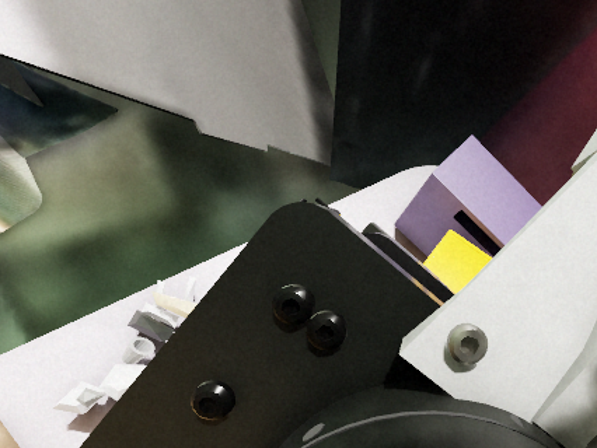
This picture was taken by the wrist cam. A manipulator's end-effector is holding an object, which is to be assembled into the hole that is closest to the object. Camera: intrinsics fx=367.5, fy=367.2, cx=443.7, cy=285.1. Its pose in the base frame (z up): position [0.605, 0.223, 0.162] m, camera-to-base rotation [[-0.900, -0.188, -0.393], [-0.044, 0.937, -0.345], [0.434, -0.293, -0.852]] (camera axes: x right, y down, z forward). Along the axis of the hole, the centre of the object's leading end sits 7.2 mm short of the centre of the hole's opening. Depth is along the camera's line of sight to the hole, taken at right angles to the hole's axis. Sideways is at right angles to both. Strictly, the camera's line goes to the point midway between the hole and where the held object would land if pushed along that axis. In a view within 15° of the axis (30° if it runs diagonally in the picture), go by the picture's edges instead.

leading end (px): (479, 250)
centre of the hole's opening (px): (486, 242)
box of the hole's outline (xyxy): [452, 208, 520, 273]
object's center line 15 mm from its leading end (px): (466, 270)
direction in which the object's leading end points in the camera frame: [0.50, -0.71, 0.50]
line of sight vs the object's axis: 53 degrees
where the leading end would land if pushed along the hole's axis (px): (486, 242)
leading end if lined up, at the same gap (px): (479, 250)

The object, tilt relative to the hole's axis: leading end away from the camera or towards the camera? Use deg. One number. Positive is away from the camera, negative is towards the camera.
-1

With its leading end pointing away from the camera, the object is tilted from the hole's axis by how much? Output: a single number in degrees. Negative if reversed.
-1

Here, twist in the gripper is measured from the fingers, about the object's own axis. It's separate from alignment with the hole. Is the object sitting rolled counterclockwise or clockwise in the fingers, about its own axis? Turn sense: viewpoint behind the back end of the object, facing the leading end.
counterclockwise

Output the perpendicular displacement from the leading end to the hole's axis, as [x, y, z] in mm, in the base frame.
[0.0, 0.0, 0.3]

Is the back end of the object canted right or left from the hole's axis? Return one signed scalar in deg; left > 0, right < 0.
-3

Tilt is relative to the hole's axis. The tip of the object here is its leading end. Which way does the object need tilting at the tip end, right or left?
Right

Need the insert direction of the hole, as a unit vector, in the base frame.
[-0.55, -0.83, 0.00]

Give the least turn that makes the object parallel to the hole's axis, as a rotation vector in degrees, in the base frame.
[0, 0, -3]

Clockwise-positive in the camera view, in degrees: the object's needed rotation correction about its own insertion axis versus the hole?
12°

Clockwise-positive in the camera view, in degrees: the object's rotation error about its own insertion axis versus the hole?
-12°
